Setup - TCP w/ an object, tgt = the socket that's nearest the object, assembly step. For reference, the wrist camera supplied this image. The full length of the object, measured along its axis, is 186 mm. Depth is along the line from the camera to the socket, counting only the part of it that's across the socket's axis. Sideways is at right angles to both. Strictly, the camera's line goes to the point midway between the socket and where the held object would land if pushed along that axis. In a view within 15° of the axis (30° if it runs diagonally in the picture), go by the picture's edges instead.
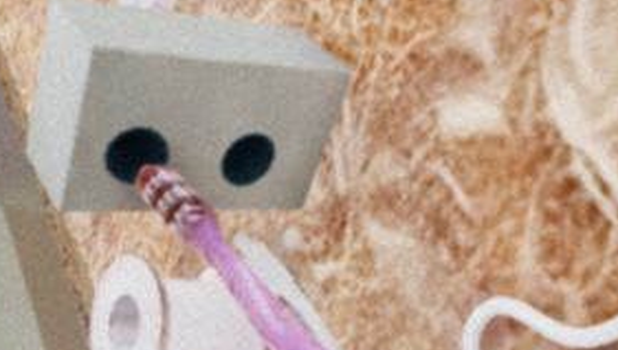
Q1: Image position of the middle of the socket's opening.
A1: (137, 157)

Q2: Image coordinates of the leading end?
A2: (150, 173)

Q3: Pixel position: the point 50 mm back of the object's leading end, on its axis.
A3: (234, 273)

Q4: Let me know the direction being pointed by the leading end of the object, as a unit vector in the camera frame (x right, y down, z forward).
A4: [-0.51, -0.57, 0.65]

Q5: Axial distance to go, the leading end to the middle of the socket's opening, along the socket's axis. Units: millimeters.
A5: 3.5 mm

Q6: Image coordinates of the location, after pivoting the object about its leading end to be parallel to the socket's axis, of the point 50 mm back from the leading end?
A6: (224, 274)

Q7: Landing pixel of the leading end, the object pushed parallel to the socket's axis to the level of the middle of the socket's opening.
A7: (146, 167)

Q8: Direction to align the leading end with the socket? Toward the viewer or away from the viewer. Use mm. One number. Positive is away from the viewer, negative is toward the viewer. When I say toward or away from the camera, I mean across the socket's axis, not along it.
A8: -4.8

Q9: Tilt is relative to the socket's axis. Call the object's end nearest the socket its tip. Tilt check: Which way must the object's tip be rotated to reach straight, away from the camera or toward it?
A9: The tip must be rotated 2° away from the camera.
